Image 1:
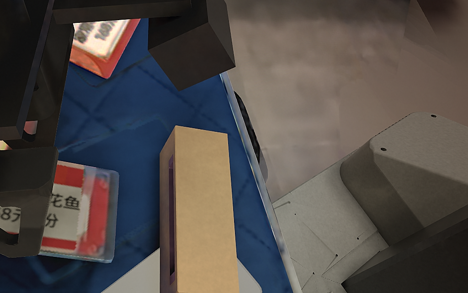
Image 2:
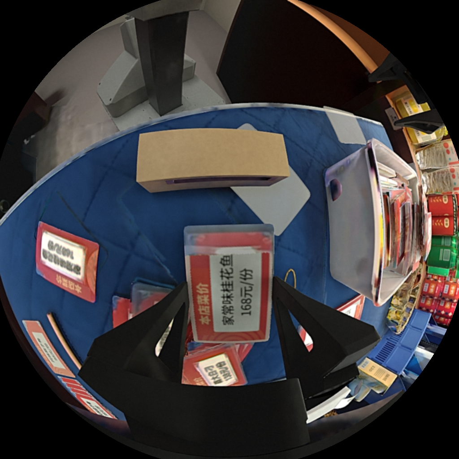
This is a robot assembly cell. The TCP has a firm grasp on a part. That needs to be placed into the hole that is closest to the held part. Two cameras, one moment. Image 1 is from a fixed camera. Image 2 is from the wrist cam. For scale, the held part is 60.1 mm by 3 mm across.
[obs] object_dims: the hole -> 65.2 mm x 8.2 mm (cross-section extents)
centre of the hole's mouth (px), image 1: [171, 216]
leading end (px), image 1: [116, 214]
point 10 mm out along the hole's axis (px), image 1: [153, 214]
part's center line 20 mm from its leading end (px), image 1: [78, 208]
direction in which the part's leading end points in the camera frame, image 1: [0.92, 0.20, 0.33]
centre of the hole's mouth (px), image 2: [224, 178]
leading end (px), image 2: [228, 224]
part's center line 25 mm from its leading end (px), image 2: [229, 262]
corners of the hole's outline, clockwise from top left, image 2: [172, 180], [272, 177], [267, 180], [174, 183]
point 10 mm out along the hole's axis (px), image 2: [225, 193]
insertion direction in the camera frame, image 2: [-0.08, -1.00, -0.04]
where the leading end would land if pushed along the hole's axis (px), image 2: [224, 180]
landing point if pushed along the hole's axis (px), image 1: [169, 219]
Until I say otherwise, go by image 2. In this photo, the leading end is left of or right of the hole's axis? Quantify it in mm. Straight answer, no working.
0.2 mm right
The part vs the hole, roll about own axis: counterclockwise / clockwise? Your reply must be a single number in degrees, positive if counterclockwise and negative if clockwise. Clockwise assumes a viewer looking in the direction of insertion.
13
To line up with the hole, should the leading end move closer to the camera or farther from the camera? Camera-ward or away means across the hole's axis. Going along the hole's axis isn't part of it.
closer
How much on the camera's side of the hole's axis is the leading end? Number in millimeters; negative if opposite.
-3.2
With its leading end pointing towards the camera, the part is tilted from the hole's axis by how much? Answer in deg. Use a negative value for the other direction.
-1
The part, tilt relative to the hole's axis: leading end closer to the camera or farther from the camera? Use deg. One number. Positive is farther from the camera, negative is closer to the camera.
1
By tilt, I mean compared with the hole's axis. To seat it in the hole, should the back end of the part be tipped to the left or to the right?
right
